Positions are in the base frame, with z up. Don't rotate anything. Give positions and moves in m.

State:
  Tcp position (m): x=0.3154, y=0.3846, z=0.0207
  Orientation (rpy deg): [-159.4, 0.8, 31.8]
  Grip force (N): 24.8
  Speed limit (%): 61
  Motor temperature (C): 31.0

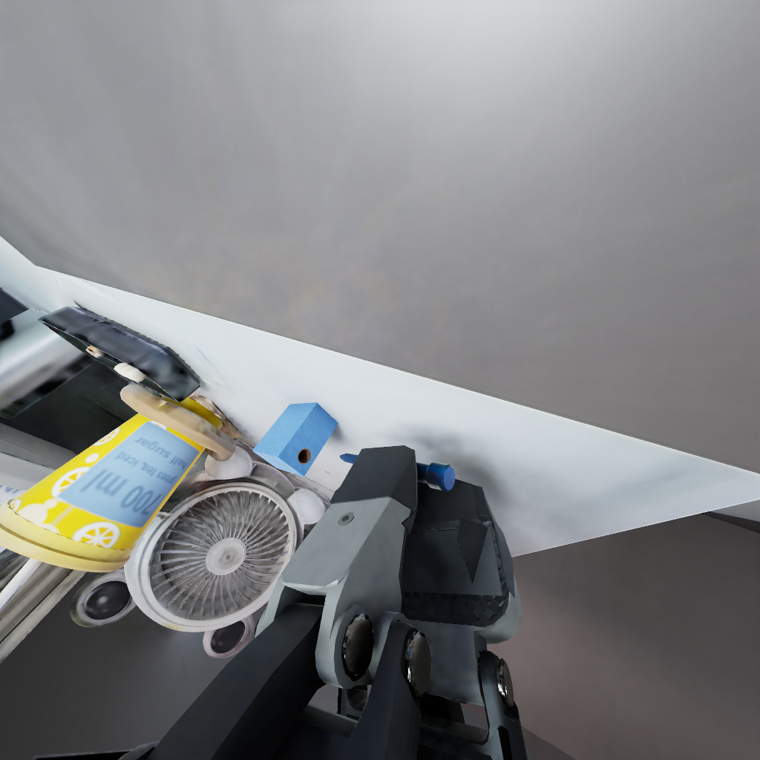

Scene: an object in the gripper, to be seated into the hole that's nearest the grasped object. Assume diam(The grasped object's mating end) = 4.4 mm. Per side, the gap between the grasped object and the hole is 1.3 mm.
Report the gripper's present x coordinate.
0.3154
